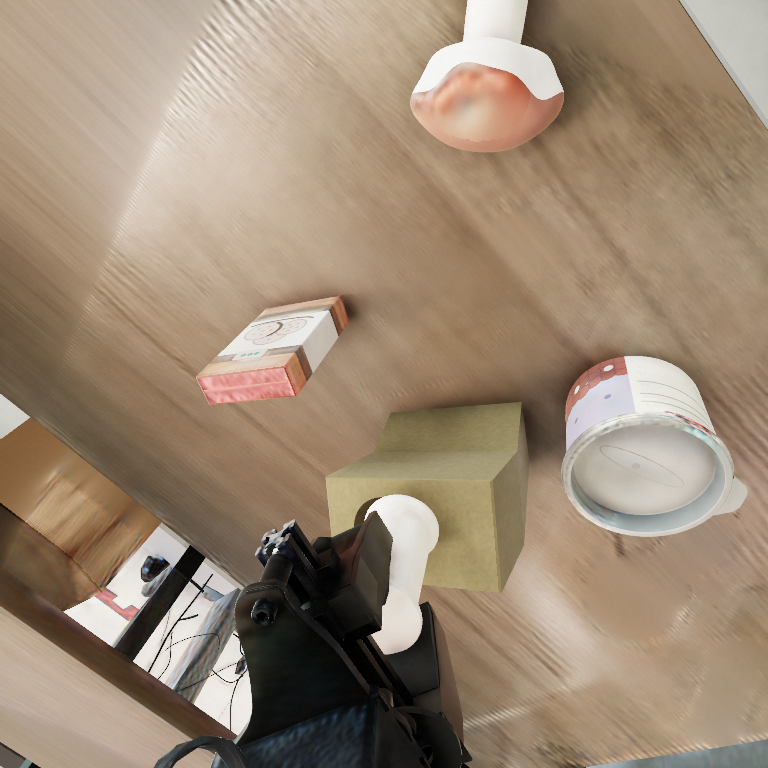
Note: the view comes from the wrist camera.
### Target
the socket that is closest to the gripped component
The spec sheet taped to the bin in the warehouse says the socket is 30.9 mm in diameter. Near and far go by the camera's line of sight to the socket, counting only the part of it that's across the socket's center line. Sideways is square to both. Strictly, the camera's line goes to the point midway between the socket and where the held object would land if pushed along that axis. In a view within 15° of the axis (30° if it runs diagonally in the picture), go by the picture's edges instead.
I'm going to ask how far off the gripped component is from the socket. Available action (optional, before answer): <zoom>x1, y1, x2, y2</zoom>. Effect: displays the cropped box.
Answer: <zoom>330, 410, 540, 620</zoom>
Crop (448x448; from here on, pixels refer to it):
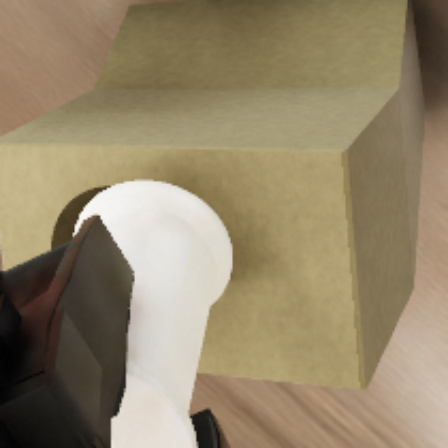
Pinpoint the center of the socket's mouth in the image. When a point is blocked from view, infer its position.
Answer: (118, 260)
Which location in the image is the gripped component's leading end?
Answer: (153, 248)
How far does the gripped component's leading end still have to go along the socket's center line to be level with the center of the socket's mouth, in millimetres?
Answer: 12 mm
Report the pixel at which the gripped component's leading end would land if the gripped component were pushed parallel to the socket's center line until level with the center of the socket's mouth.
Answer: (175, 228)
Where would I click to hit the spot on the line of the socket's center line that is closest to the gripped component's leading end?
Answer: (94, 281)
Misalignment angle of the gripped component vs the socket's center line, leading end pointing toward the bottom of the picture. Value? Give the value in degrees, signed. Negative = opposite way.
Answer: -18
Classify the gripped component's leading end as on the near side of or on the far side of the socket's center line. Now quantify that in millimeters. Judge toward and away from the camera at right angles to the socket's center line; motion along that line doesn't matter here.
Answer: near side, 15 mm
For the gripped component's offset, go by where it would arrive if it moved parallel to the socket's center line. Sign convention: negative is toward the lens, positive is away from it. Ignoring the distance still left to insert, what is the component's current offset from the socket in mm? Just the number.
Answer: -15
